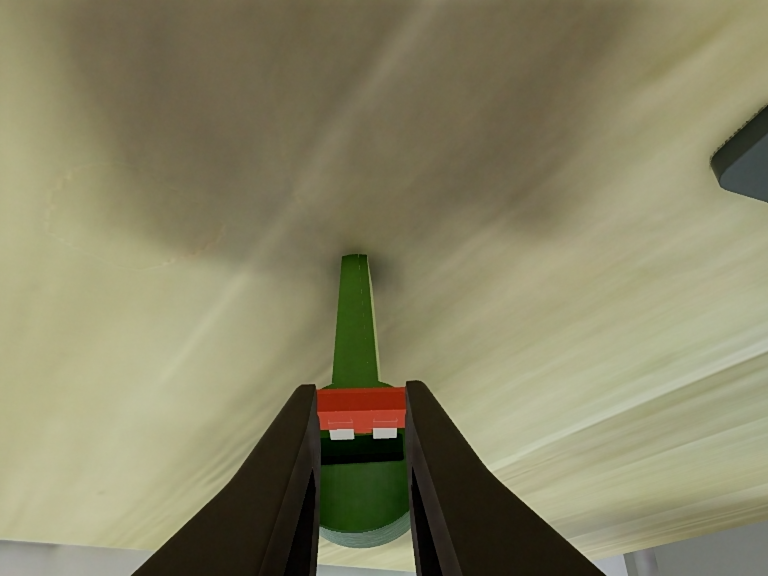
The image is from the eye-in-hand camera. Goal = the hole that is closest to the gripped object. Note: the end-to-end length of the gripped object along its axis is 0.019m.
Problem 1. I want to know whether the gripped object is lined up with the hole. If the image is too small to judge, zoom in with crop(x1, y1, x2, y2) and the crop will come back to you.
crop(240, 330, 460, 550)
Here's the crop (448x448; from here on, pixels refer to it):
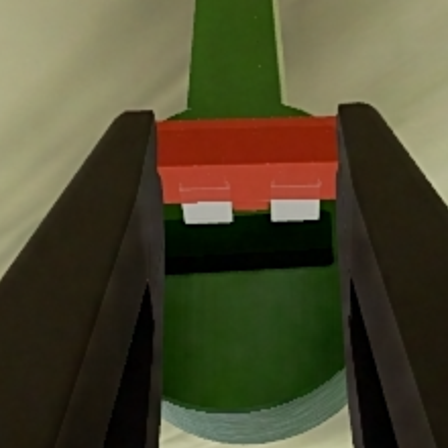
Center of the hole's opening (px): [234, 243]
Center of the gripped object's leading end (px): [252, 219]
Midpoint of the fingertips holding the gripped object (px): [248, 158]
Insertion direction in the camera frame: [0.08, 0.56, 0.83]
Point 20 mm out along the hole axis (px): [208, 166]
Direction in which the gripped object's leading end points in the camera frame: [-0.01, 0.56, 0.83]
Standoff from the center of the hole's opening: 1.1 mm
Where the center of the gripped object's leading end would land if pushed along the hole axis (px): [253, 222]
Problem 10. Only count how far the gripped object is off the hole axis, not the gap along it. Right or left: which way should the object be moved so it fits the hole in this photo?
left
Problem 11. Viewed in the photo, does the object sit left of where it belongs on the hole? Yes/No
No
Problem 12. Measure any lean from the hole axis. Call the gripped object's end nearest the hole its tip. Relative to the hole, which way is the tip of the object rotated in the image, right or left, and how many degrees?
Left, 5 degrees
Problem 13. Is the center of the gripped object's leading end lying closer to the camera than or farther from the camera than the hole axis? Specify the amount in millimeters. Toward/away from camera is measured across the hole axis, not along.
Farther, 1.4 mm
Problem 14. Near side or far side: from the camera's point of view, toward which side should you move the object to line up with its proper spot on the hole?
Near side
